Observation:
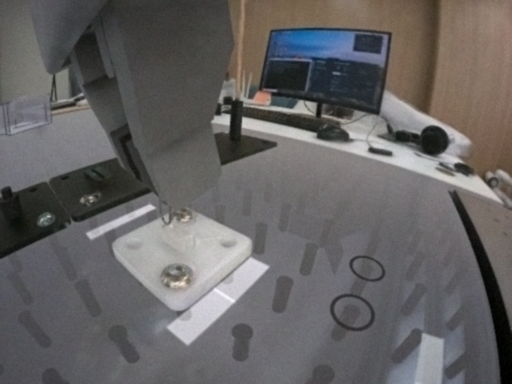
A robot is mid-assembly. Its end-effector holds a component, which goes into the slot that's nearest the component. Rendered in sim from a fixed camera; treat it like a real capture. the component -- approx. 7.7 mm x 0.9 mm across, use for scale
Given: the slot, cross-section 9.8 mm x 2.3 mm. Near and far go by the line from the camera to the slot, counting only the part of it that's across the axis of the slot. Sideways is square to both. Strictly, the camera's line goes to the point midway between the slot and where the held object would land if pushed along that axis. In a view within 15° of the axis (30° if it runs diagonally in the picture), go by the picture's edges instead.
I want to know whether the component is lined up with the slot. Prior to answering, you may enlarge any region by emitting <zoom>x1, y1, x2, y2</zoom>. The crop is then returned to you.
<zoom>120, 170, 220, 270</zoom>
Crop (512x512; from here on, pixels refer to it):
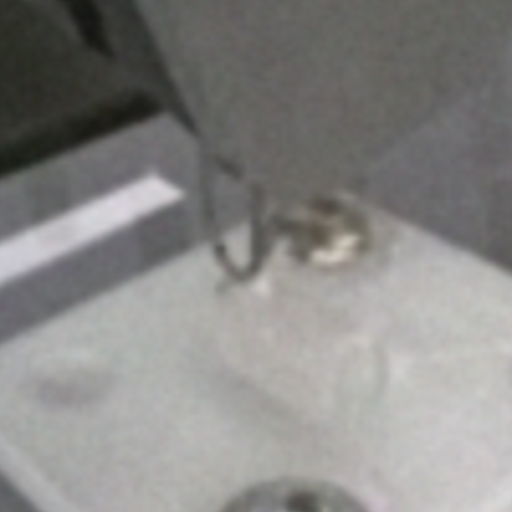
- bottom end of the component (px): (234,279)
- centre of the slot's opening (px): (299,301)
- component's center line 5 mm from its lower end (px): (231,212)
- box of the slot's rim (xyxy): [243, 268, 360, 337]
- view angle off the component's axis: 60°
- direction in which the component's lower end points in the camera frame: [-0.14, 0.92, 0.36]
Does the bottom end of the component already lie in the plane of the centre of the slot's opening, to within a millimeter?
no
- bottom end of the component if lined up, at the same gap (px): (296,264)
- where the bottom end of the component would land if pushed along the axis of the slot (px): (238,317)
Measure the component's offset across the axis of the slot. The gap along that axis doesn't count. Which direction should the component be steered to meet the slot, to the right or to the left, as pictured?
It should be steered to the right.
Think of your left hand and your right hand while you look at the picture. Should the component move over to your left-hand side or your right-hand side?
It should move over to the right-hand side.
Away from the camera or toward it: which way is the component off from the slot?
toward
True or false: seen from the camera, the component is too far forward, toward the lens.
True
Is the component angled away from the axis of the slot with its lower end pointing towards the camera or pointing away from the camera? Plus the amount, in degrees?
2° towards
